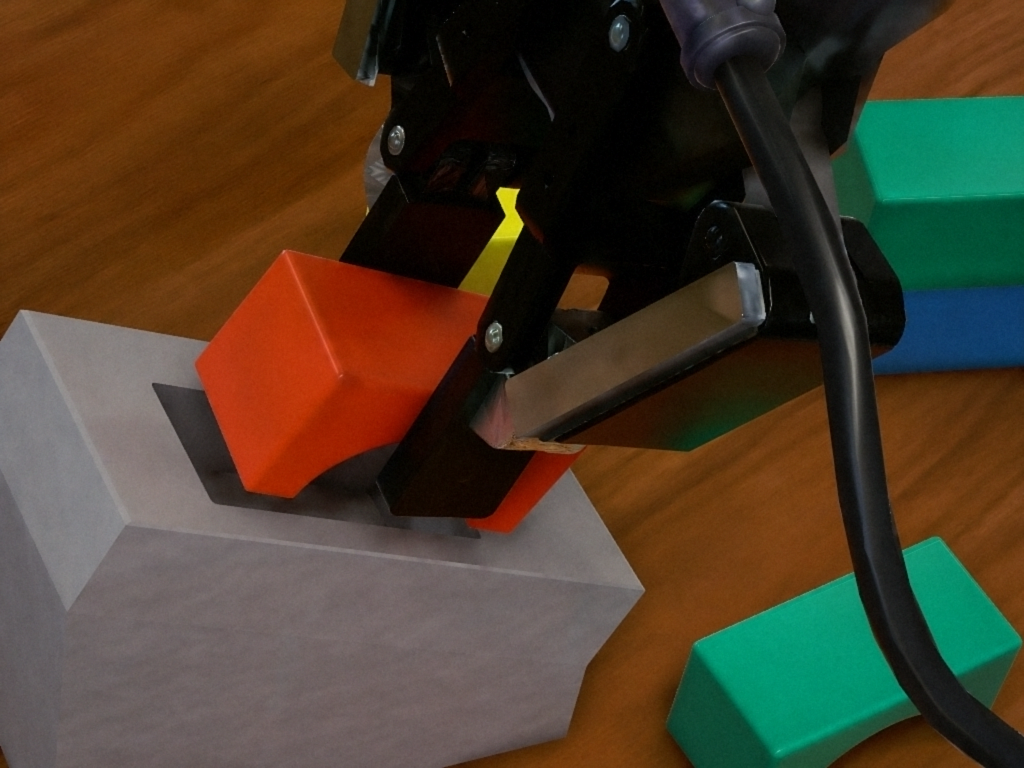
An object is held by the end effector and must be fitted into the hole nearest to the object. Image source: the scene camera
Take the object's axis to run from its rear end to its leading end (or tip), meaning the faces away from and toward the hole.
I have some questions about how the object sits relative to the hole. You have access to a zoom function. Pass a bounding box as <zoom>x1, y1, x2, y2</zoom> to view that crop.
<zoom>10, 140, 620, 750</zoom>
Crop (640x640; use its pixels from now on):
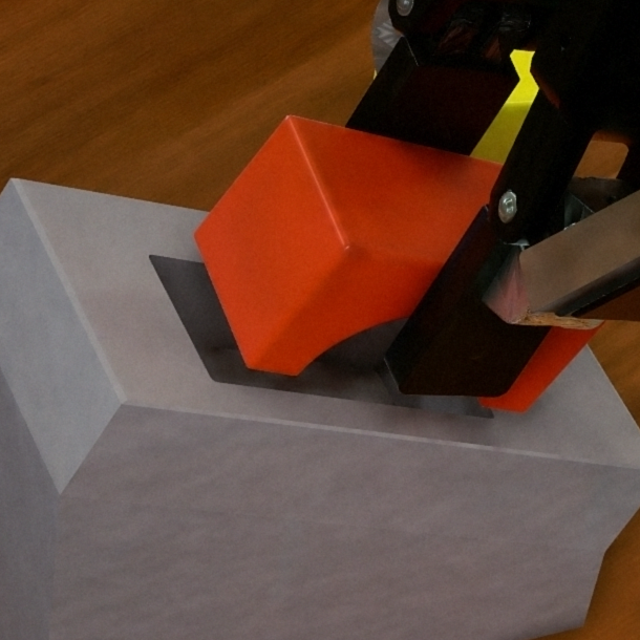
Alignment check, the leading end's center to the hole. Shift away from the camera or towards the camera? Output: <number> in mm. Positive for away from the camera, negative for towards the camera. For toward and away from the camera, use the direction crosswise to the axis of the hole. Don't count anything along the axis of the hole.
4
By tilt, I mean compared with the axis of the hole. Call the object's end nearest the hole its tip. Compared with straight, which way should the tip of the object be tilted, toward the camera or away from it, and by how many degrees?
Toward the camera, 3°
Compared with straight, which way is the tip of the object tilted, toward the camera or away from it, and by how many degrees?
Away from the camera, 3°
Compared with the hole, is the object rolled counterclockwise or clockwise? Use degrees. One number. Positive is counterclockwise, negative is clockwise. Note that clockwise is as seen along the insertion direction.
-1
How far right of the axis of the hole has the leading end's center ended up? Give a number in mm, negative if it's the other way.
4
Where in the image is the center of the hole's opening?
(325, 338)
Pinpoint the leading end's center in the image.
(360, 327)
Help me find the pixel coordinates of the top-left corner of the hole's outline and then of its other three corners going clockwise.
(146, 253), (426, 299), (496, 419), (212, 381)
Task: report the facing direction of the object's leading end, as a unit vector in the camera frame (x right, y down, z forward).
[-0.58, 0.65, 0.49]
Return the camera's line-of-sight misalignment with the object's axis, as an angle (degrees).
58
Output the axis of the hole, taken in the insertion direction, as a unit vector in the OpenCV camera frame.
[-0.53, 0.72, 0.45]
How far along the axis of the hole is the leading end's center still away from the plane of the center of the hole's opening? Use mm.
8 mm
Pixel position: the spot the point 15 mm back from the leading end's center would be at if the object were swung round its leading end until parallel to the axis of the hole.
(406, 261)
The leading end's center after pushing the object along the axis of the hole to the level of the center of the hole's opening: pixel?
(336, 361)
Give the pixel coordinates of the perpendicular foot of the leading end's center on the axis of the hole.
(348, 304)
